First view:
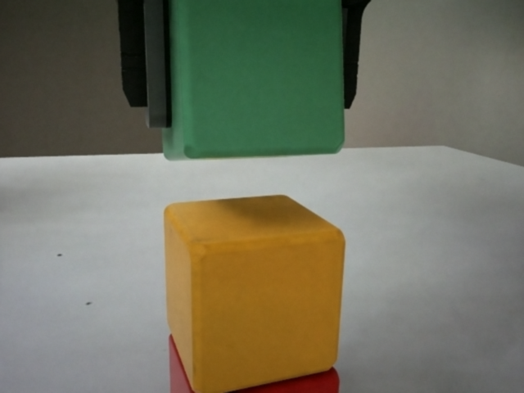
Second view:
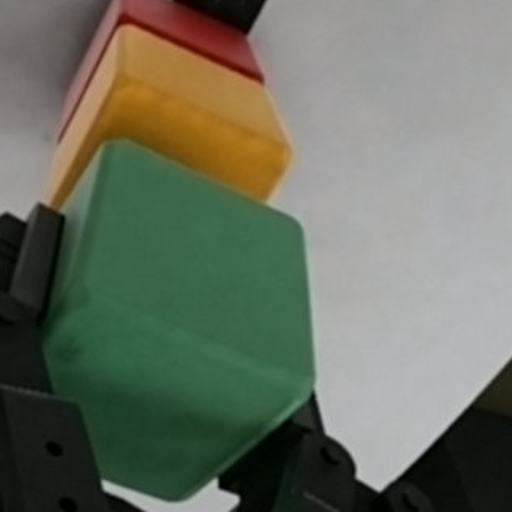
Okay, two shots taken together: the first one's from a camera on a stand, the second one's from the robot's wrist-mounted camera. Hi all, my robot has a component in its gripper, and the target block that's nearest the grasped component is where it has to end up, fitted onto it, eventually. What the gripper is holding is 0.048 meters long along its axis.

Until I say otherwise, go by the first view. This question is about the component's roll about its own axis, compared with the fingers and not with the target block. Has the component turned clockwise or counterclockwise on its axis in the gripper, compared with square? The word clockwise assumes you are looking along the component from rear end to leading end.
Counterclockwise
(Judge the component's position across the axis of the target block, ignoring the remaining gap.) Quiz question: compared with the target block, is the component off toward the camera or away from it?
Away from it
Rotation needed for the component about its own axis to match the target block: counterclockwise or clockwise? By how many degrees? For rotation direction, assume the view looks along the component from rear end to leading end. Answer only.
Counterclockwise, 1.8°
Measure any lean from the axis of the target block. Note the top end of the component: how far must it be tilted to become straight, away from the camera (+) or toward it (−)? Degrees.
-11.2°
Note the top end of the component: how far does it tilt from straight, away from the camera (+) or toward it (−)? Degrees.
11.2°
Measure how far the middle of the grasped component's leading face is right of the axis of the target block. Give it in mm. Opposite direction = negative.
-1
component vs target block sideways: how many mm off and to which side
1 mm, left
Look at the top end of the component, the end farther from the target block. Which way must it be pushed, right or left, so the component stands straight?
Right
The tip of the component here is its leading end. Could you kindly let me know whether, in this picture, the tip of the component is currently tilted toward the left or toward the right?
The tip is tilted toward the right.
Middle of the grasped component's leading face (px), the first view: (246, 157)
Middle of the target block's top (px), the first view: (248, 215)
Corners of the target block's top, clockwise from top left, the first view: (163, 201), (286, 192), (348, 231), (193, 247)
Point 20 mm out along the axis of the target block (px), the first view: (249, 154)
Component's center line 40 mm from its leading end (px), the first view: (241, 31)
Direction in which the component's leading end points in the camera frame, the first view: [0.04, 1.00, 0.07]
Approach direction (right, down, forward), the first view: [-0.02, 0.97, 0.26]
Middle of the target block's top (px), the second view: (164, 198)
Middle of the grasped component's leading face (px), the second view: (157, 248)
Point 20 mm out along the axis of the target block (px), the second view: (167, 241)
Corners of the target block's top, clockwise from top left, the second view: (118, 76), (297, 155), (204, 304), (35, 236)
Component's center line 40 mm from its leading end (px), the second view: (138, 386)
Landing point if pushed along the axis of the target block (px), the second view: (156, 209)
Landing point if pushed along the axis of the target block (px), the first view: (246, 212)
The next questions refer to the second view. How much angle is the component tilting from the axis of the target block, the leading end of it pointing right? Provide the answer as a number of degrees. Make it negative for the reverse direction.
6.3
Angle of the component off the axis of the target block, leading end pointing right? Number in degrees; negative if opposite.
6.3
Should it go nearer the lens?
Yes
